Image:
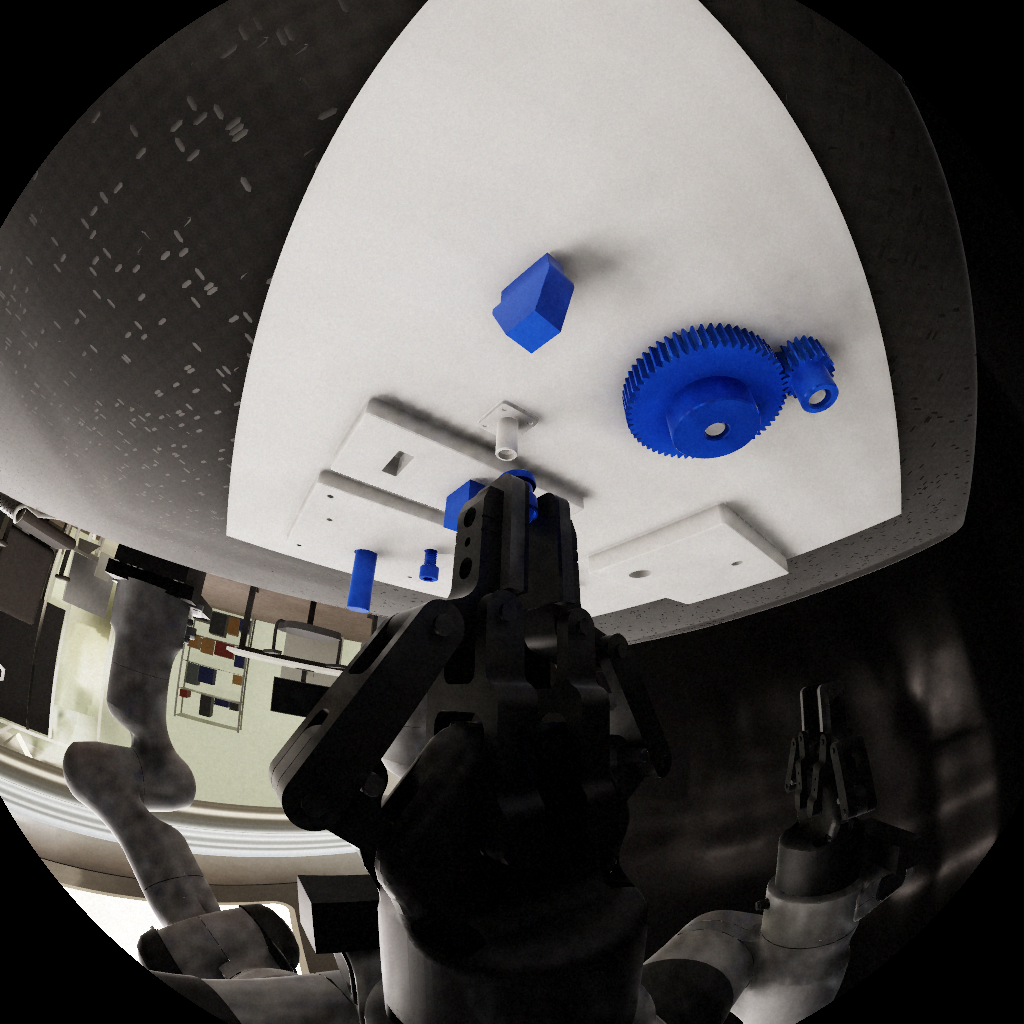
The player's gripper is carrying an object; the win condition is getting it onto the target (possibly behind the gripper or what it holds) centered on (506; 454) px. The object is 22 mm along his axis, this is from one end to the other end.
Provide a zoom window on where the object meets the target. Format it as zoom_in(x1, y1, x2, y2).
zoom_in(470, 410, 570, 510)
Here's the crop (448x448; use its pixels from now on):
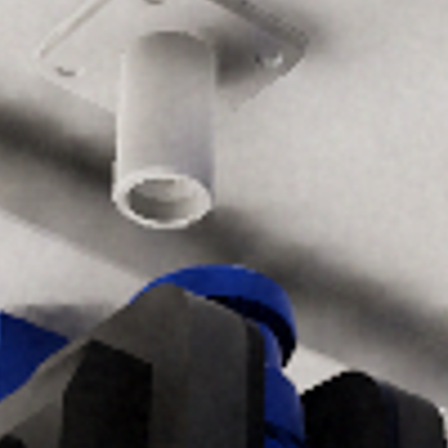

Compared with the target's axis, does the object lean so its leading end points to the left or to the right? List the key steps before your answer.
Leading end at (206, 318)
10 mm back along its center line: (218, 421)
If it were straight, that would be at (204, 430)
The difference has a component of 13.6 px to the right
At about 13.33 px/mm, that's 13.6 / 13.33 = 1.0 mm
Its rear end leans asin(1.0 / 10) = 6° that way, so its leading end points to the left
Answer: Left

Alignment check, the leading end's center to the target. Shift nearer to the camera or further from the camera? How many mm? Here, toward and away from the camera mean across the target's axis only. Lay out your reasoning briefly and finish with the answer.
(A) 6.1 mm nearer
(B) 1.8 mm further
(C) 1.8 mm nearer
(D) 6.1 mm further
Leading end at (206, 318), target at (163, 200)
Gap along the axis ≈ 12.5 mm
Pushed straight on, it lands at (208, 189)
Its miss has a component of 12.7 px nearer to the camera
Scale that way ≈ 7.15 px/mm
Offset = 12.7 / 7.15 = 1.8 mm
Answer: B

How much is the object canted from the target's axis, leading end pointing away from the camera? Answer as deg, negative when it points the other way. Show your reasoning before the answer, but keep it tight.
If it were straight, the object would be seen about 58° from end-on
It's seen about 51° from end-on
Its rear end leans 58 - 51 = 7° nearer to the camera, so its leading end points further from the camera
Answer: +7
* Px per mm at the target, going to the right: 12.1
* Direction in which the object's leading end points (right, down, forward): [-0.08, -0.82, 0.57]
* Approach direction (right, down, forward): [0.02, -0.88, 0.47]
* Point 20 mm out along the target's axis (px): (156, 412)
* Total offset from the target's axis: 4.1 mm
